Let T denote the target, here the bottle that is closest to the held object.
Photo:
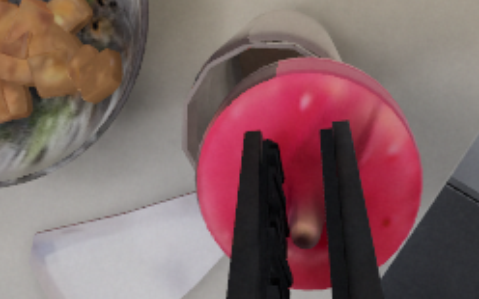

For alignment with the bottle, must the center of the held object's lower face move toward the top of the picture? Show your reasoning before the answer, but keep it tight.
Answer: Leading end at [309, 163], bottle at [268, 130]
Gap along the axis ≈ 14.0 mm
Pushed straight on, it lands at [309, 153]
Its miss has a component of 23.2 px toward the bottom of the picture
Scale that way ≈ 3.17 px/mm
Offset = 23.2 / 3.17 = 7.3 mm
So: yes
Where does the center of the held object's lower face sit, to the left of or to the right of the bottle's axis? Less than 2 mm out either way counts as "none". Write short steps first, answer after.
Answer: Leading end at [309, 163], bottle at [268, 130]
Gap along the axis ≈ 14.0 mm
Pushed straight on, it lands at [309, 153]
Its miss has a component of 40.5 px right
Scale that way ≈ 3.22 px/mm
Offset = 40.5 / 3.22 = 12.6 mm
So: right
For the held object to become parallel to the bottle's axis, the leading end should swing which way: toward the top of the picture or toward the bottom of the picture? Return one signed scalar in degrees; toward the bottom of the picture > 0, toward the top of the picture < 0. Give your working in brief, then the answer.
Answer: Leading end at [309, 163]
50 mm back along its center line: [301, 214]
If it were straight, that would be at [307, 213]
The difference has a component of 1.1 px toward the bottom of the picture
At about 4.62 px/mm, that's 1.1 / 4.62 = 0.2 mm
Its tail end leans asin(0.2 / 50) = 0° that way
So: 0
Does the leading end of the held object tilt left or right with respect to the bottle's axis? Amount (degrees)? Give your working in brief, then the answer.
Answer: Leading end at [309, 163]
50 mm back along its center line: [301, 214]
If it were straight, that would be at [307, 213]
The difference has a component of 6.2 px left
At about 4.79 px/mm, that's 6.2 / 4.79 = 1.3 mm
Its tail end leans asin(1.3 / 50) = 1° that way, so its leading end points right
So: 1 degree right
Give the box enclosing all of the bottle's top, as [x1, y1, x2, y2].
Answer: [181, 42, 356, 214]
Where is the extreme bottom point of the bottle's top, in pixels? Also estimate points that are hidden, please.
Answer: [269, 215]
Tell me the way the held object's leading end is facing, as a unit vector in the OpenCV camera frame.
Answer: [0.04, -0.16, 0.99]
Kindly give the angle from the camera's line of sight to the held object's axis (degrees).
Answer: 13
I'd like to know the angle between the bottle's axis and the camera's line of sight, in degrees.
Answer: 10
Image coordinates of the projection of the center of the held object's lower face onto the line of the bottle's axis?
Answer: [265, 138]
